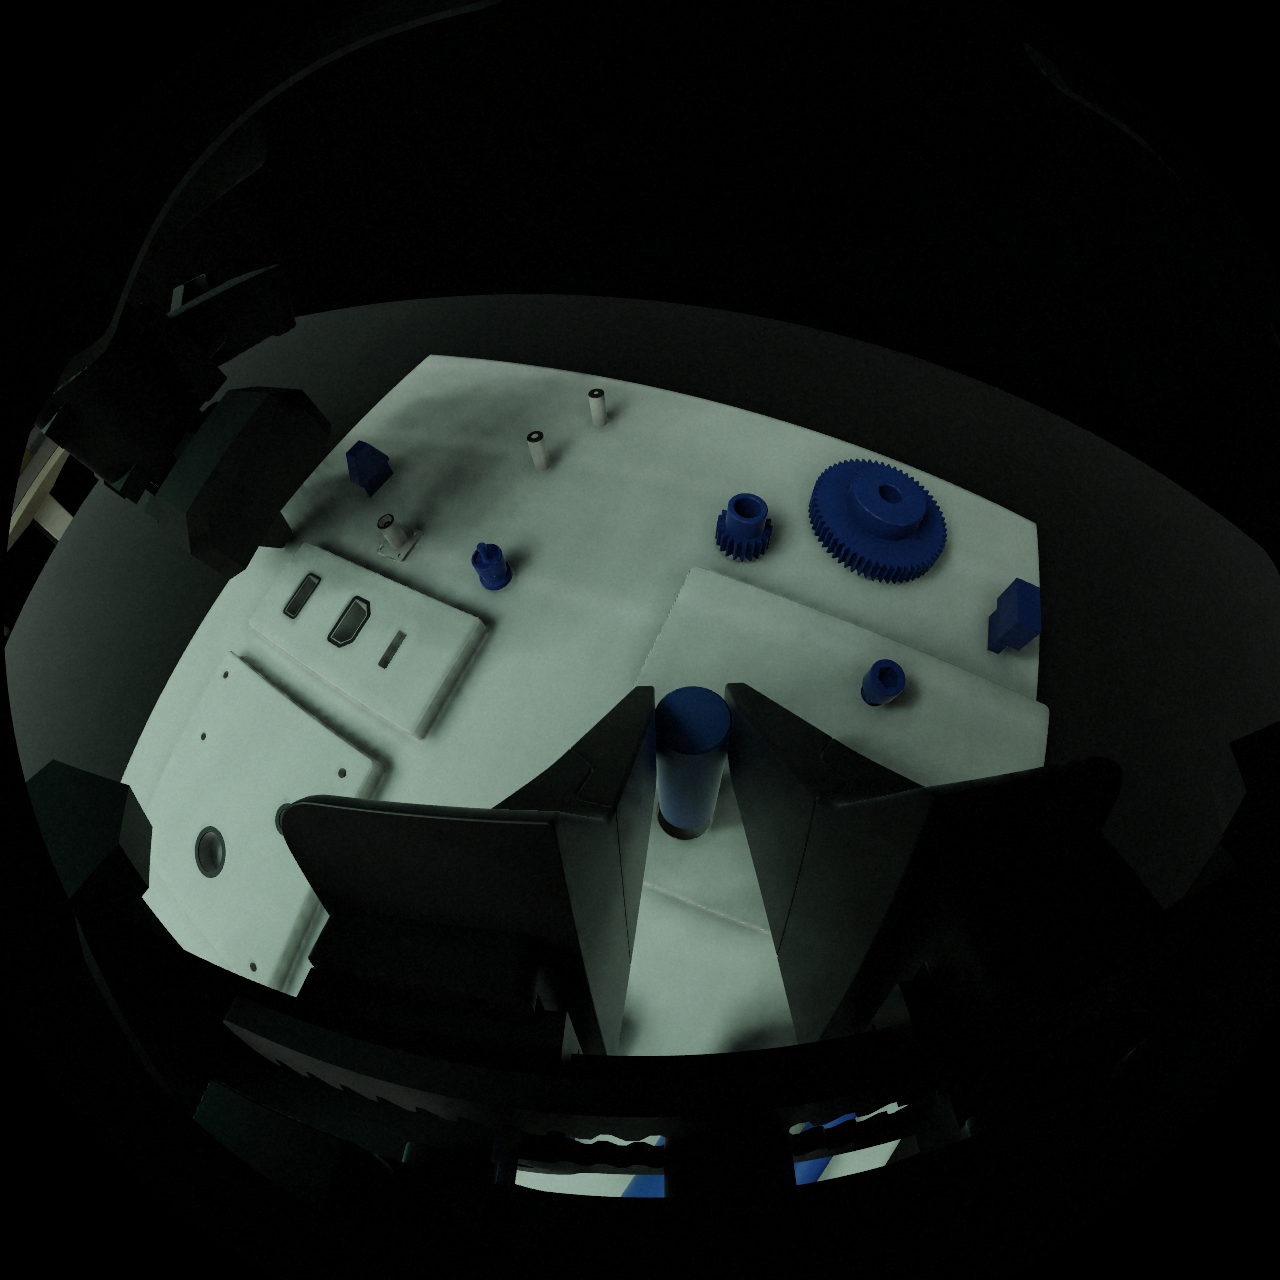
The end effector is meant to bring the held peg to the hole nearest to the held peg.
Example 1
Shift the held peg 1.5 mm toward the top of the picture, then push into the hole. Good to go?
Not yet. That move goes the wrong way. Swing the held peg's tail end 12 degrees toward the bottom of the picture, pivoting on its bottom. Shift the held peg 1.5 mm toward the bottom of the picture. Then slide it straight in.
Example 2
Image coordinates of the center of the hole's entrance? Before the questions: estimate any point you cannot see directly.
(685, 811)
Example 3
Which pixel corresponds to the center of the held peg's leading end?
(687, 803)
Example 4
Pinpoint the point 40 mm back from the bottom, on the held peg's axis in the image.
(691, 739)
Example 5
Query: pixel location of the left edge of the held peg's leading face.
(659, 803)
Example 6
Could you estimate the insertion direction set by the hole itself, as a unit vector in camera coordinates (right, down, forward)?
[0.05, 0.44, 0.90]
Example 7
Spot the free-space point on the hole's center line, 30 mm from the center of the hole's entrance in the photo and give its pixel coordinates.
(689, 796)
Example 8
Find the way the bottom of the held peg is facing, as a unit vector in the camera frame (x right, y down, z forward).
[0.06, 0.62, 0.78]
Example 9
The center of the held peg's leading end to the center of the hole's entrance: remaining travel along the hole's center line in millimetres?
Unclear from nearly end-on: roughly 0 to 10 mm. A side view would settle it.
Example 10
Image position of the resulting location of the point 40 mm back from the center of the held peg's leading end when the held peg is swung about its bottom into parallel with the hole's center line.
(694, 777)
